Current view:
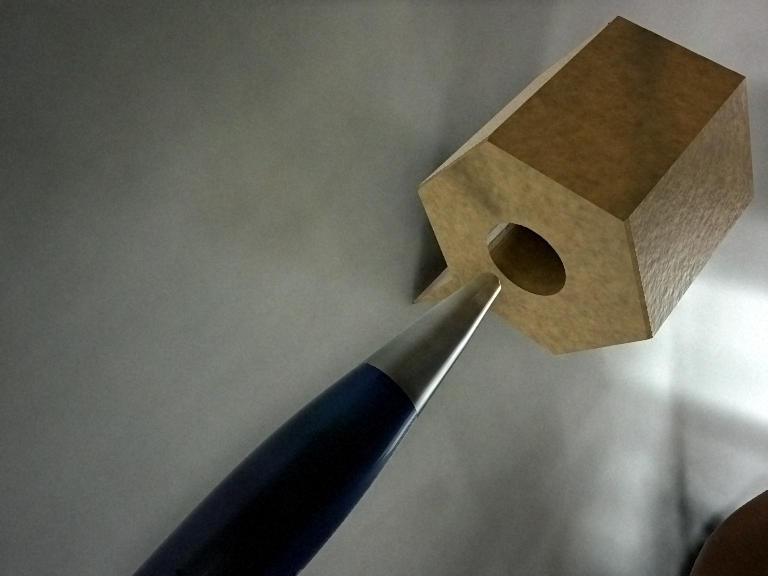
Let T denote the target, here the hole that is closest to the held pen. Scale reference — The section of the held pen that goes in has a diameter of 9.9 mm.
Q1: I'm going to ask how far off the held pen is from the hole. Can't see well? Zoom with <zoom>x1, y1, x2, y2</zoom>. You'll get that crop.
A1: <zoom>270, 40, 690, 460</zoom>
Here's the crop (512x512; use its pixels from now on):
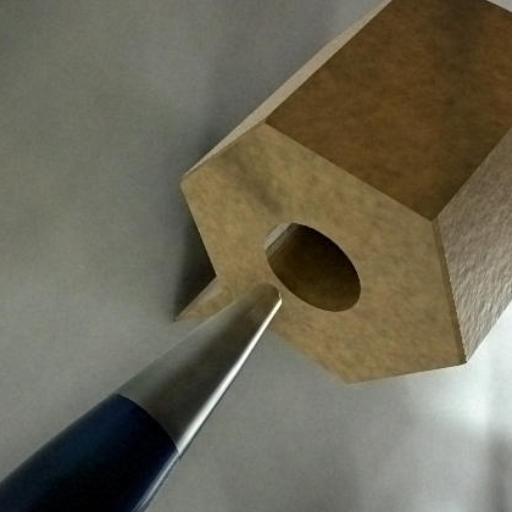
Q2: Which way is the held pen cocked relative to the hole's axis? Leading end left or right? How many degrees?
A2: 1.5° right
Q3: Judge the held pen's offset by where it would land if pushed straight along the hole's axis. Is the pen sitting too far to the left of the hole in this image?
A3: Yes
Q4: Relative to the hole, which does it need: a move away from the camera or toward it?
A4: away
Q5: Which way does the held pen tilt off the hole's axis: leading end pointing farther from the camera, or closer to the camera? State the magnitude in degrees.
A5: 1.4° closer
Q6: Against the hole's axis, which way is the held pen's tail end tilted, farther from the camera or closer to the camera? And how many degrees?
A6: 1.4° farther
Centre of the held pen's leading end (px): (272, 292)
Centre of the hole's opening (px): (310, 268)
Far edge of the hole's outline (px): (289, 291)
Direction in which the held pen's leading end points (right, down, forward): [0.67, -0.62, 0.41]
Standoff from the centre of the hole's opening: 5.8 mm
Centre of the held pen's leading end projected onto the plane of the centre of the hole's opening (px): (306, 255)
